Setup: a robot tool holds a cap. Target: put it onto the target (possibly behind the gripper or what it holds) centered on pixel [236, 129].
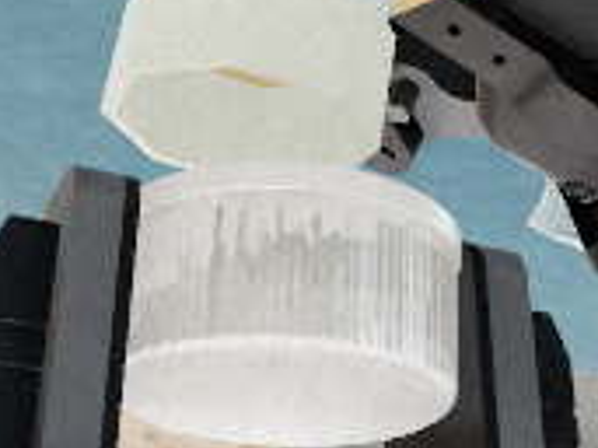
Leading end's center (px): (284, 238)
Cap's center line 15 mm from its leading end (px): (279, 375)
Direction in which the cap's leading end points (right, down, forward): [0.05, -0.88, 0.47]
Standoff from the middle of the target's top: 11.8 mm
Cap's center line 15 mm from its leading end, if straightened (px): (260, 374)
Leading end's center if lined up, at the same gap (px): (216, 227)
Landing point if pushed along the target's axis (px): (302, 139)
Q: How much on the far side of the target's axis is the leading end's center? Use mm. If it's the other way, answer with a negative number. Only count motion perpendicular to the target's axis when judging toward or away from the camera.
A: -0.8
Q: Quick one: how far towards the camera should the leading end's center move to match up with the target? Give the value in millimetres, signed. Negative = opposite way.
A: -0.8
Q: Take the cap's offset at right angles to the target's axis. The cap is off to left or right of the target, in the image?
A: Right
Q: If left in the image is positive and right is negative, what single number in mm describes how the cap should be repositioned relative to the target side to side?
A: +7.4 mm
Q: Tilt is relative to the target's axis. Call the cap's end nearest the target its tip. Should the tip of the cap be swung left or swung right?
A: It should be swung right.
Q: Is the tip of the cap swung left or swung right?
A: It's swung left.
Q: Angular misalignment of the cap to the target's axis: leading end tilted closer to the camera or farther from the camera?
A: Farther
